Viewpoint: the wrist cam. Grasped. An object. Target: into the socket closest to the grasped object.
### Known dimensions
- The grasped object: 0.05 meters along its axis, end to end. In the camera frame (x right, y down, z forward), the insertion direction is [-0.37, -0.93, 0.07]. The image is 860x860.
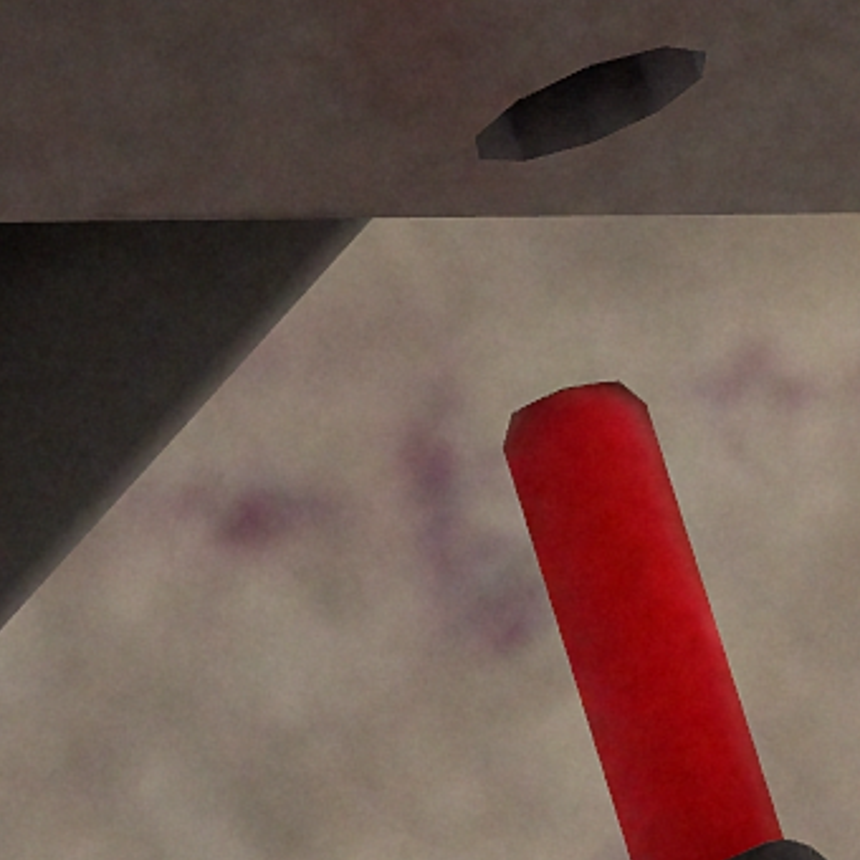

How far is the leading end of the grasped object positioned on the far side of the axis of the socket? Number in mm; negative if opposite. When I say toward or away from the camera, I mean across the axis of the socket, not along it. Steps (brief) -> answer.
Leading end at x=562, y=388, socket at x=591, y=106
Gap along the axis ≈ 7.9 mm
Pushed straight in, it lands at x=492, y=208
Its miss has a component of 59.3 px away from the camera
Scale that way ≈ 7.0 px/mm
Offset = 59.3 / 7.0 = 8.5 mm
So: 8.5
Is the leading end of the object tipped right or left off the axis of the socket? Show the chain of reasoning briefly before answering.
Leading end at x=562, y=388
10 mm back along its center line: x=636, y=624
If it were straight, that would be at x=652, y=618
The difference has a component of 17.1 px left
At about 24.92 px/mm, that's 17.1 / 24.92 = 0.7 mm
Its back end leans asin(0.7 / 10) = 4° that way, so its leading end points right
So: Right
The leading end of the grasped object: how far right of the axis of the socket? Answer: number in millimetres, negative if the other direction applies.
-5.0
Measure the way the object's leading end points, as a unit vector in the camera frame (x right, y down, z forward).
[-0.30, -0.95, 0.07]
